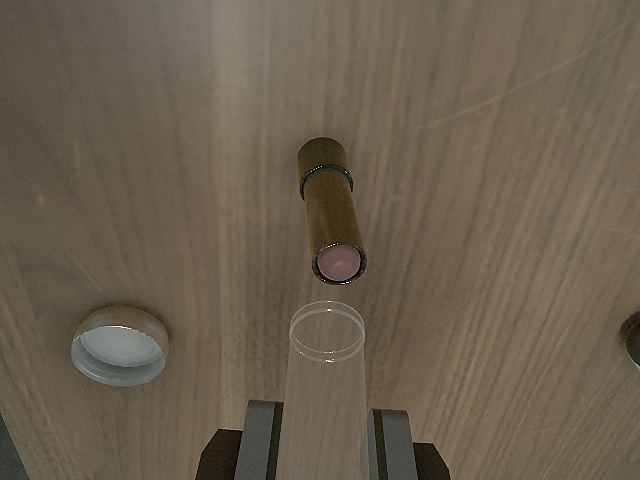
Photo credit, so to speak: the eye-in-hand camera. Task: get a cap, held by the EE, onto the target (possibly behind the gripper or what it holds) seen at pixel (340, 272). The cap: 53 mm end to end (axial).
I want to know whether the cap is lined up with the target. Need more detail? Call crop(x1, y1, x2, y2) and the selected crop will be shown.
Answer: crop(170, 250, 380, 460)
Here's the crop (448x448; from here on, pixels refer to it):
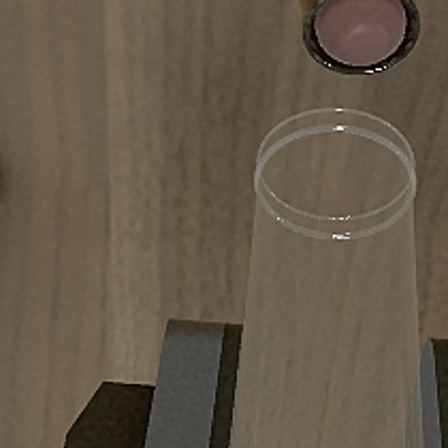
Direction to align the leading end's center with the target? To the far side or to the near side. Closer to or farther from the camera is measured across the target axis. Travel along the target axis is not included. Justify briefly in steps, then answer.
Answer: Leading end at [335, 165], target at [364, 47]
Gap along the axis ≈ 15.4 mm
Pushed straight on, it lands at [324, 74]
Its miss has a component of 20.9 px to the far side
Scale that way ≈ 6.03 px/mm
Offset = 20.9 / 6.03 = 3.5 mm
Final answer: near side
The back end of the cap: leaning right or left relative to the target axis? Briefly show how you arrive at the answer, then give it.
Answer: Leading end at [335, 165]
30 mm back along its center line: [328, 400]
If it were straight, that would be at [364, 401]
The difference has a component of 35.4 px left
At about 10.77 px/mm, that's 35.4 / 10.77 = 3.3 mm
Its back end leans asin(3.3 / 30) = 6° that way, so its leading end points right
Final answer: left
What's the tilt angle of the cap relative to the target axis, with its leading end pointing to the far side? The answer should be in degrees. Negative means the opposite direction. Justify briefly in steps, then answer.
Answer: If it were straight, the cap would be seen about 47° from end-on
It's seen about 46° from end-on
Its back end leans 47 - 46 = 1° to the near side, so its leading end points to the far side
Final answer: 1
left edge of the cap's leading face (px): [257, 170]
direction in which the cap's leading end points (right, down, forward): [0.03, -0.59, 0.80]
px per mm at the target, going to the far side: 6.1
